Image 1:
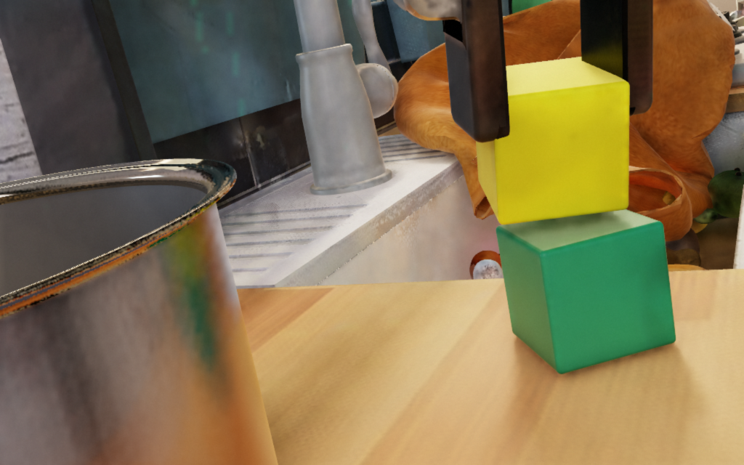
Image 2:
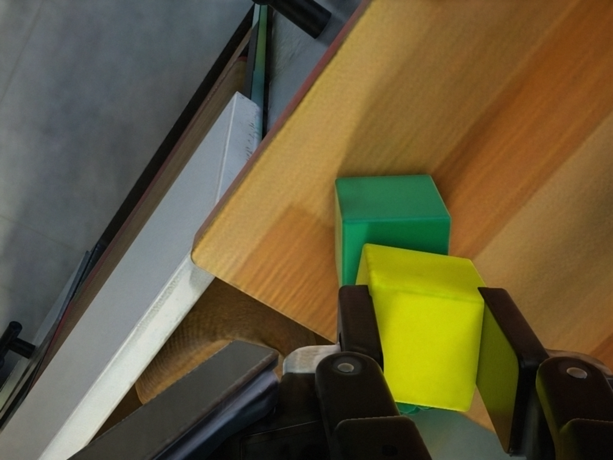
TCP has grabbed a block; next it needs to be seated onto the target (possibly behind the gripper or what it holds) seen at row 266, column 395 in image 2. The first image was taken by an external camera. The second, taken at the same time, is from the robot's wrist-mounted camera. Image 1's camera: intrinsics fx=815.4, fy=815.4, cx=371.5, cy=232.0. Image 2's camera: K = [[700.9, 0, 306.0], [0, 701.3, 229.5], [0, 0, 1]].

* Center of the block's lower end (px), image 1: [548, 195]
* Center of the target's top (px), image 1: [574, 223]
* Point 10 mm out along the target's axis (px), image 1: [568, 182]
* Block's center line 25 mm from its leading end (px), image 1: [545, 93]
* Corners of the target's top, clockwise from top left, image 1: [494, 225], [601, 199], [663, 221], [540, 252]
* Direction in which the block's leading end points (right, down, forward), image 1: [0.12, 0.91, 0.40]
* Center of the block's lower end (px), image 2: [406, 299]
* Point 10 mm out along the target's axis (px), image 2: [401, 285]
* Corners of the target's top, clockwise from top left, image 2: [343, 221], [451, 217], [444, 308], [343, 312]
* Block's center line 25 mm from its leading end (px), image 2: [419, 342]
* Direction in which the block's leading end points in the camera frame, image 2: [0.01, -0.31, 0.95]
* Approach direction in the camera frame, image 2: [-0.04, -0.47, 0.88]
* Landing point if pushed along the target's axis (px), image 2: [402, 287]
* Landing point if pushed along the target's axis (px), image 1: [552, 220]
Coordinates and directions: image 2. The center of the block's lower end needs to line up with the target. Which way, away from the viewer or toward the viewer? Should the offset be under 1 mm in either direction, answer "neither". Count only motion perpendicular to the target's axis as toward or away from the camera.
Toward
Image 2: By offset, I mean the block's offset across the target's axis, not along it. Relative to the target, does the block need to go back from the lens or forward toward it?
Forward toward the lens, 7.5 mm.
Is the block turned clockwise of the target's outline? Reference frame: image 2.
Yes.
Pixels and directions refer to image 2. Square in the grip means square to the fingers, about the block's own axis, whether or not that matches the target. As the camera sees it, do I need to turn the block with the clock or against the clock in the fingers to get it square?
against
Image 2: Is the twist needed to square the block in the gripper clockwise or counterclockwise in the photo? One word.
counterclockwise
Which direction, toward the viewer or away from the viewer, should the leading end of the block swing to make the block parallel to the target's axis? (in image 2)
Toward
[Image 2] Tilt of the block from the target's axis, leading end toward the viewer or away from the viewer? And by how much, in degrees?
Away, 10°
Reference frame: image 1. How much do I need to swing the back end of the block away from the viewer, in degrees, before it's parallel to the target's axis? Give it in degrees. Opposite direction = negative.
+8
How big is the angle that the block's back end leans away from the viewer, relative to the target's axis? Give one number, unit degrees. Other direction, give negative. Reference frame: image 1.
-8
